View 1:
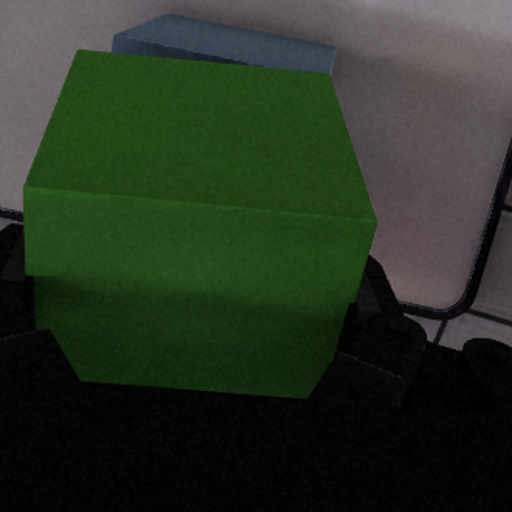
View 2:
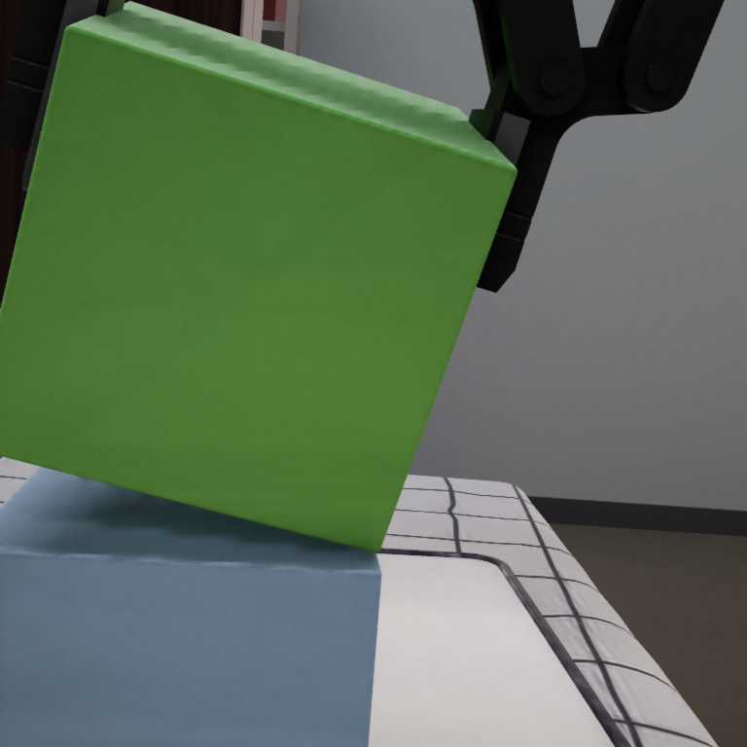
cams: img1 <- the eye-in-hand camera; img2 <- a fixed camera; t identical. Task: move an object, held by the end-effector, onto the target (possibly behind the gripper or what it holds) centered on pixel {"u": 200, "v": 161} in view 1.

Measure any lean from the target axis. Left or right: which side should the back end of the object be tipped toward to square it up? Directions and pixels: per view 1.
Left
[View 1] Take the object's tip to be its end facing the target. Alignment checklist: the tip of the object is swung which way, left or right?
left
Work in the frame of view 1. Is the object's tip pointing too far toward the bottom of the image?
No
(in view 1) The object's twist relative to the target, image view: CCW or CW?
CCW
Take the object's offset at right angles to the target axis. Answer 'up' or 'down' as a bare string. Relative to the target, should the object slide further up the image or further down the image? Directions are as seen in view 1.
down
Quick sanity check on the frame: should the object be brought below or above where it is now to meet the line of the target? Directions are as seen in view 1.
Below
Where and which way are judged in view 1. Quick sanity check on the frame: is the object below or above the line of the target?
Above
